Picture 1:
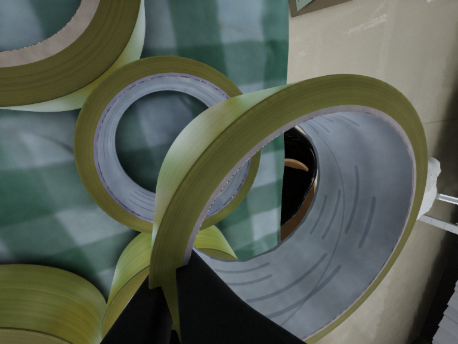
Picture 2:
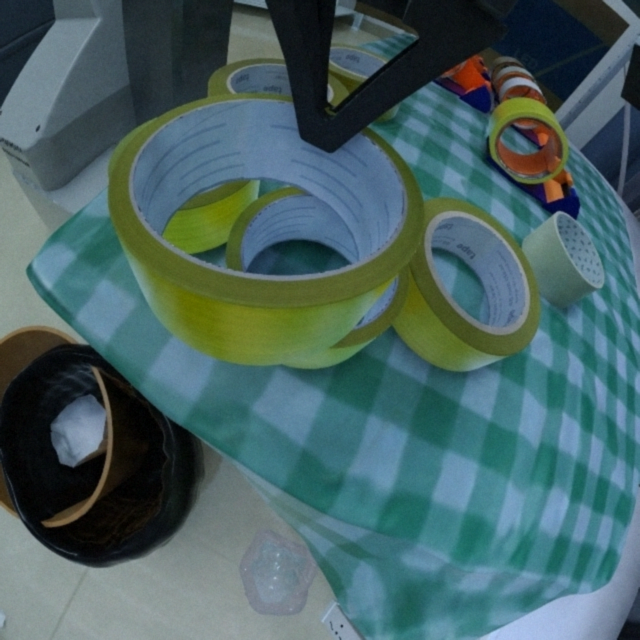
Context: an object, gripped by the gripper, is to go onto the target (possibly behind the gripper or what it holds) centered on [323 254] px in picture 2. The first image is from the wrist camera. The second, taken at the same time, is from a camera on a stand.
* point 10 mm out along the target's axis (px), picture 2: (329, 242)
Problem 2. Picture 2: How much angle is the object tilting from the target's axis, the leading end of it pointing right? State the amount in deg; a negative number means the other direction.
1
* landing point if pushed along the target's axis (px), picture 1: (237, 181)
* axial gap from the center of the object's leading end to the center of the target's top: 21.2 mm
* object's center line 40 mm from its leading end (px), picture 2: (274, 160)
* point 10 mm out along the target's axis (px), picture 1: (189, 161)
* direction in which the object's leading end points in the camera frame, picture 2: [-0.24, 0.41, 0.88]
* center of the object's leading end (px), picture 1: (255, 194)
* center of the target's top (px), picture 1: (185, 157)
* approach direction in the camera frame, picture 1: [-0.39, -0.26, 0.88]
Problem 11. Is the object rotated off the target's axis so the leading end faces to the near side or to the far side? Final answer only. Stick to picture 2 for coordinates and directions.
near side
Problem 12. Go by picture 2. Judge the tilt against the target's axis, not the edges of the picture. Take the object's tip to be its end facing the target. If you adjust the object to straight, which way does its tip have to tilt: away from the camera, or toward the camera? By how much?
Away from the camera, 4 degrees
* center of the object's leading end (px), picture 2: (260, 247)
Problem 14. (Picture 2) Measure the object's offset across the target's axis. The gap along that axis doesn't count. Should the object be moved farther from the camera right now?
Yes
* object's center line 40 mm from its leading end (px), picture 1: (321, 251)
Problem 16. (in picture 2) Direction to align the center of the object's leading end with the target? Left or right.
right
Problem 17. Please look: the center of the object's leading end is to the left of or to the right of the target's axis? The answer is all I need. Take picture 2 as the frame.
left
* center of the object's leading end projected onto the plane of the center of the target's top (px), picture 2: (256, 274)
